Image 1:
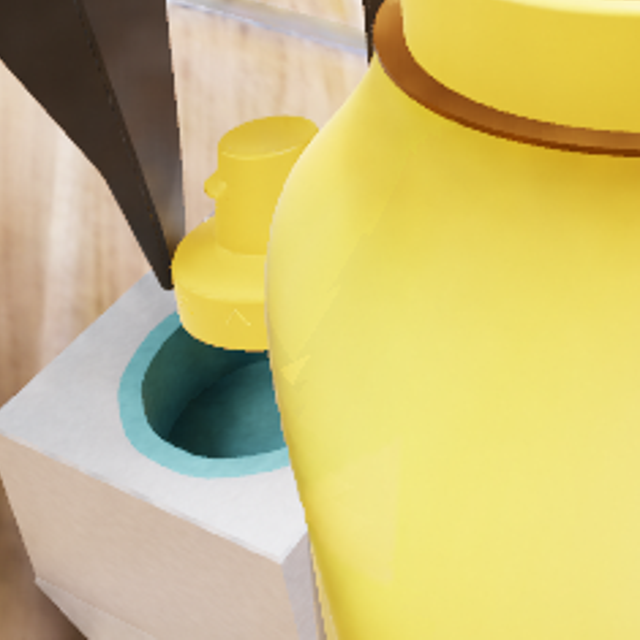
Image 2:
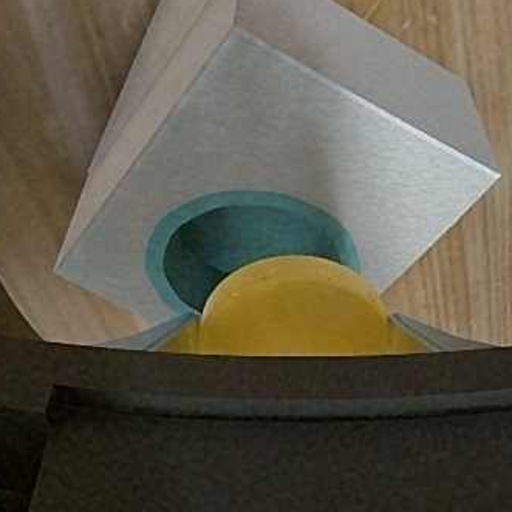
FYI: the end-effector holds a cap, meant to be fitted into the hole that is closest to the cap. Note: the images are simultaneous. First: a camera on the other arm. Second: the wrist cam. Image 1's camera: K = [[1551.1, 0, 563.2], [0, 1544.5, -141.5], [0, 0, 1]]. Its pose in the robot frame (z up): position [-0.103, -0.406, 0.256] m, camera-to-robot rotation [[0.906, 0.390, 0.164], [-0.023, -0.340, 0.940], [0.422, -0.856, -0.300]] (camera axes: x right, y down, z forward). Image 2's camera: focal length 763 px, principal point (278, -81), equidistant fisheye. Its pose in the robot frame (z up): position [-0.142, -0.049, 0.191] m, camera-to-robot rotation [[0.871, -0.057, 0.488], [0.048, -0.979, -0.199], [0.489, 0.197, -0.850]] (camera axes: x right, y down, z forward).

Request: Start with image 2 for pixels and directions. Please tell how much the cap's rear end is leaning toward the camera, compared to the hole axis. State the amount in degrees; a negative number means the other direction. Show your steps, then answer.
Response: Leading end at (294, 330)
10 mm back along its center line: (294, 358)
If it were straight, that would be at (294, 365)
The difference has a component of 6.3 px toward the camera
At about 2.82 px/mm, that's 6.3 / 2.82 = 2.2 mm
Its rear end leans asin(2.2 / 10) = 13° that way, so its leading end points away from the camera
=> 13
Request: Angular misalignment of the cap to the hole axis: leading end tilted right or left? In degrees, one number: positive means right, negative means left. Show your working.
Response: Leading end at (294, 330)
10 mm back along its center line: (294, 358)
If it were straight, that would be at (294, 365)
The difference has a component of 0.2 px left
At about 4.86 px/mm, that's 0.2 / 4.86 = 0.0 mm
Its rear end leans asin(0.0 / 10) = 0° that way
=> 0
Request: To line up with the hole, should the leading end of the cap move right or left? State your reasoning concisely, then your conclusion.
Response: Leading end at (294, 330), hole at (251, 270)
Gap along the axis ≈ 18.7 mm
Pushed straight in, it lands at (294, 272)
Its miss has a component of 42.6 px right
Scale that way ≈ 4.26 px/mm
Offset = 42.6 / 4.26 = 10.0 mm
=> left
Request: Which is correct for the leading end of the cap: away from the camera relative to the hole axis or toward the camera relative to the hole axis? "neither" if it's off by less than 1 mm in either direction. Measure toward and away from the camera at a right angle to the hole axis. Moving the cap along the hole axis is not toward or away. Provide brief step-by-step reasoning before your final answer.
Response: Image 2: leading end at (294, 330), hole at (251, 270)
Image 1: leading end at (291, 288), hole at (255, 368)
Let g be the gap along the axis, d the offset away from image 2's camera, and s the offset to the right in image 2
s ≈ 10.0 mm
In image 2 it looks 13.1 mm out along the axis: 0.71 g + 0.7 d - 0.03 s = 13.1
In image 1 it looks 11.5 mm out along the axis: 0.73 g - 0.66 d - 0.19 s = 11.5
Solving: g = 18.6 mm, d = 0.3 mm
=> neither
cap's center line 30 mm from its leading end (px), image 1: (268, 137)
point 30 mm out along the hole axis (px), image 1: (225, 245)
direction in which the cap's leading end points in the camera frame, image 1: [0.10, 0.96, 0.25]
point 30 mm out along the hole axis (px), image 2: (245, 368)
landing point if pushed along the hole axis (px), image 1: (308, 364)
